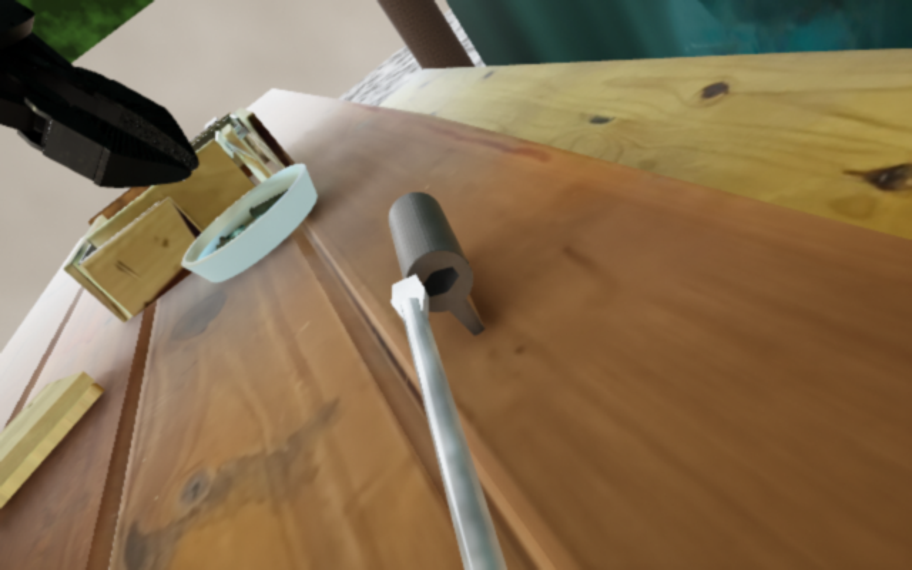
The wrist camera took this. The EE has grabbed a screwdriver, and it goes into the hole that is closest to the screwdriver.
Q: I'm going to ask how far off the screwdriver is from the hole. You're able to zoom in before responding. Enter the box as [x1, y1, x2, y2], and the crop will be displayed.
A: [320, 210, 480, 370]
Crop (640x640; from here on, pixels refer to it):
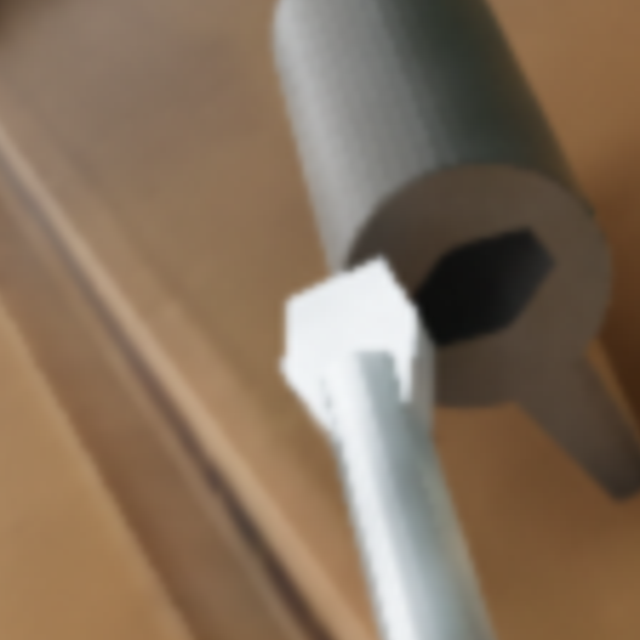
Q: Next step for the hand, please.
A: Shift the screwdriver 9.3 mm right and 4.5 mm away from the camera. Then guide it straight in.
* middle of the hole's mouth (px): [477, 289]
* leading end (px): [337, 284]
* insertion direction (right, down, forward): [-0.18, -0.42, 0.89]
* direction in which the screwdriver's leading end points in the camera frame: [-0.19, -0.42, 0.89]
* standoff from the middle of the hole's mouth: 1.7 mm
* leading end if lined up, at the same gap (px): [481, 299]
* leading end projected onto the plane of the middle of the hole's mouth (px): [334, 274]
